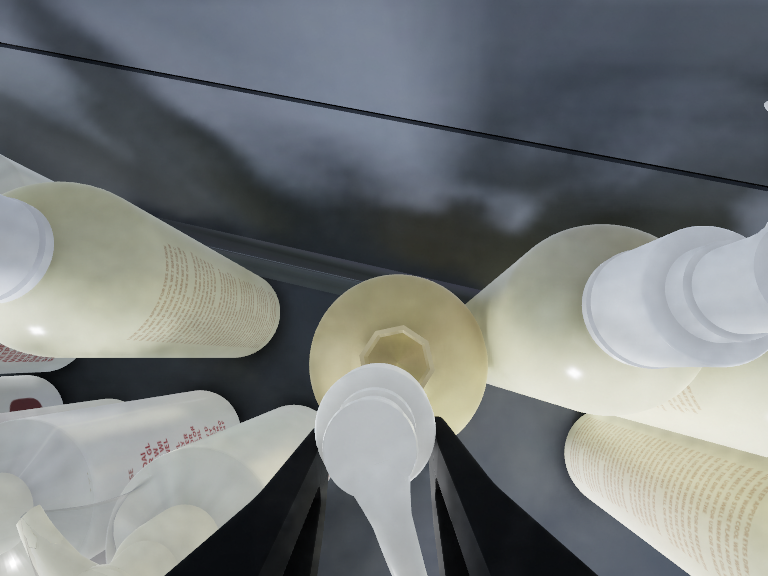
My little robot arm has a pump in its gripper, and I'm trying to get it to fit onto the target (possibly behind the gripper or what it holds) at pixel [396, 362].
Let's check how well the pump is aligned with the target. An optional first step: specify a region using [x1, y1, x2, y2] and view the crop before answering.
[260, 280, 550, 570]
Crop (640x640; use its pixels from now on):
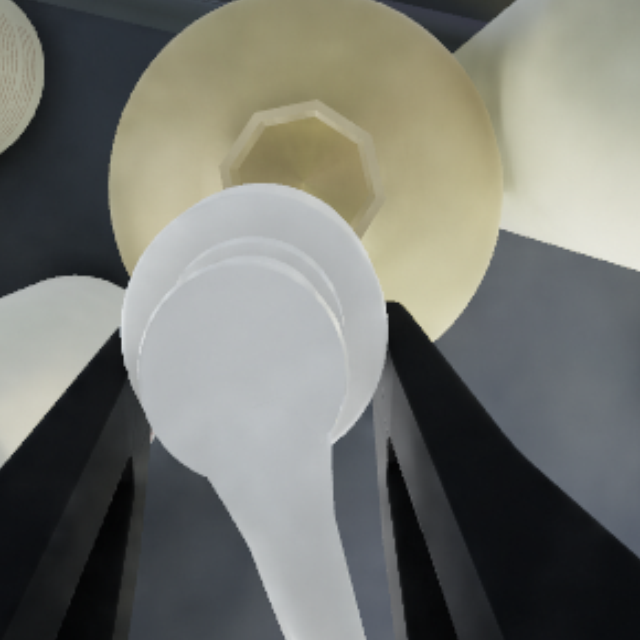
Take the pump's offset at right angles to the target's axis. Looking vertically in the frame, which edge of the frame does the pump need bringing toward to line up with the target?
The top edge
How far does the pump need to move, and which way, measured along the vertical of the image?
14.6 mm toward the top
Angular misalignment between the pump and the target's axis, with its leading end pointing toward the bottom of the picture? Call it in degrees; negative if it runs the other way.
-1
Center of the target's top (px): (301, 182)
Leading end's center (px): (261, 299)
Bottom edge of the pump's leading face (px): (261, 420)
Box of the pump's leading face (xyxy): [148, 183, 375, 419]
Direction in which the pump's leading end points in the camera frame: [0.03, 0.16, 0.99]
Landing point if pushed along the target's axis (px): (266, 288)
